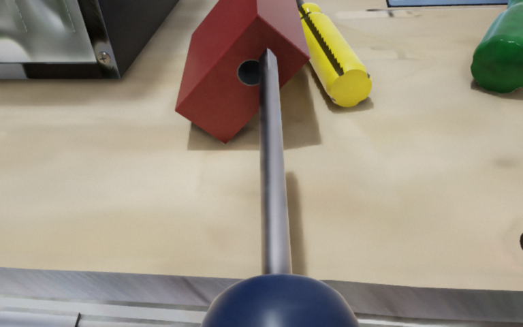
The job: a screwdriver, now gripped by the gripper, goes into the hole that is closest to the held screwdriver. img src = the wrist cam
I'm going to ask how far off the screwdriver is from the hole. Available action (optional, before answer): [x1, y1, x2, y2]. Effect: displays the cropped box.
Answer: [210, 0, 340, 130]
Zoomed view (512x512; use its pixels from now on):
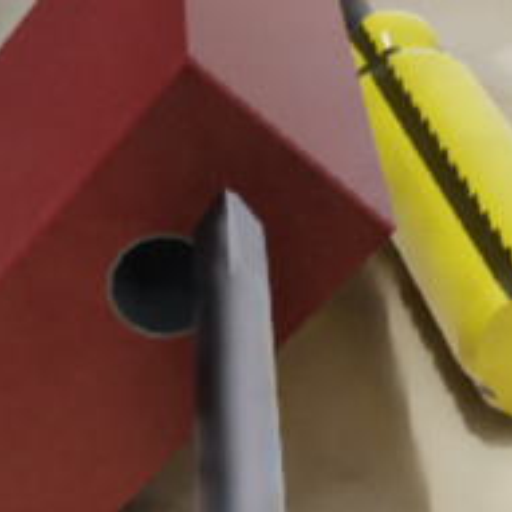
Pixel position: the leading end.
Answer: (226, 193)
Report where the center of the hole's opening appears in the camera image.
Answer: (164, 286)
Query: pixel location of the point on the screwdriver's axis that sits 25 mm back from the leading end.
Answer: (235, 415)
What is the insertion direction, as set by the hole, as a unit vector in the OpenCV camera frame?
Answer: [-0.03, -0.62, 0.78]
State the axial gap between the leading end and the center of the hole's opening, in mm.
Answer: 10 mm
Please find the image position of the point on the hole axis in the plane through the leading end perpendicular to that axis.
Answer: (165, 356)
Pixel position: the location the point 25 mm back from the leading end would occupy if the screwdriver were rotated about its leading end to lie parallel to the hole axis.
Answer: (244, 388)
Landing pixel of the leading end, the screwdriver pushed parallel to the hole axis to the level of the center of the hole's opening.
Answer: (221, 129)
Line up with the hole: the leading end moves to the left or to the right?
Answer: Left
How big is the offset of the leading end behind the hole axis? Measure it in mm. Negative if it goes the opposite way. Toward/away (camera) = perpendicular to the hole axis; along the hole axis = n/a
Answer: -12
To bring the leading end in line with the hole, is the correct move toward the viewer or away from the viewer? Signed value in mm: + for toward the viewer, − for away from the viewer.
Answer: -12
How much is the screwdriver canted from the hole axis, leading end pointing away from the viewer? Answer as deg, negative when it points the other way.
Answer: -4
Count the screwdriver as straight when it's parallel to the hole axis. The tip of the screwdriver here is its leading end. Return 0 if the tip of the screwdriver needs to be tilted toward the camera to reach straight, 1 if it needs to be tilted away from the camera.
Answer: 1
